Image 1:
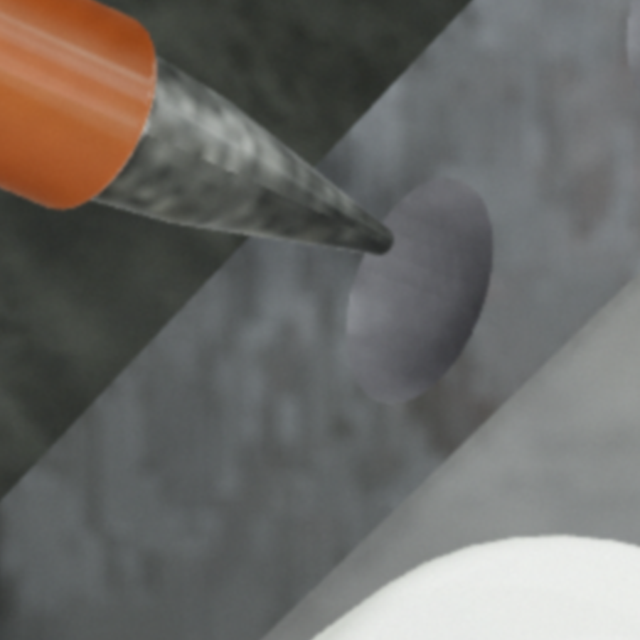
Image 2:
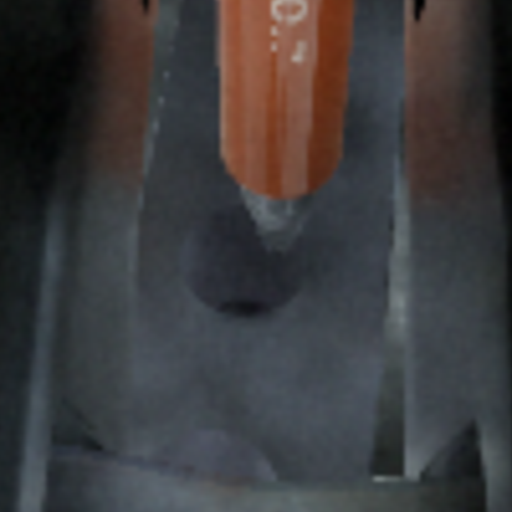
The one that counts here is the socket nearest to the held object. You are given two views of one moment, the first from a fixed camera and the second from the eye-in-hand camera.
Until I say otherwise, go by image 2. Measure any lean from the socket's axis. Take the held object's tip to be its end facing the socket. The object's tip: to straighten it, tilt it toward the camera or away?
Toward, by 3°.
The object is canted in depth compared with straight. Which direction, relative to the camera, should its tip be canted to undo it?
Toward the camera
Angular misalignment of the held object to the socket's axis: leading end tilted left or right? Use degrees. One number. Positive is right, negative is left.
0
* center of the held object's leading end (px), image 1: [389, 245]
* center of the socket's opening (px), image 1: [418, 289]
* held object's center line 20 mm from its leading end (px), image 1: [127, 129]
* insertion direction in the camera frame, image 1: [0.78, 0.31, 0.54]
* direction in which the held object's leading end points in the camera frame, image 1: [0.75, 0.35, 0.56]
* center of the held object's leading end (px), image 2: [277, 254]
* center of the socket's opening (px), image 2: [244, 259]
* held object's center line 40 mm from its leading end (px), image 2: [284, 47]
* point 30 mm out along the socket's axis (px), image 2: [242, 98]
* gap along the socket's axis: 1 mm
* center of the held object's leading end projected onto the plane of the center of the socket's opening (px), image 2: [277, 259]
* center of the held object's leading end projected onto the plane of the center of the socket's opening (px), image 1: [403, 250]
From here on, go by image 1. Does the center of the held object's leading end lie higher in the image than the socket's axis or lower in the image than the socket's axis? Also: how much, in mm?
higher, 2 mm
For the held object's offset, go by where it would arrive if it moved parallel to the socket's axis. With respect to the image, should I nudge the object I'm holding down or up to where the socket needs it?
down
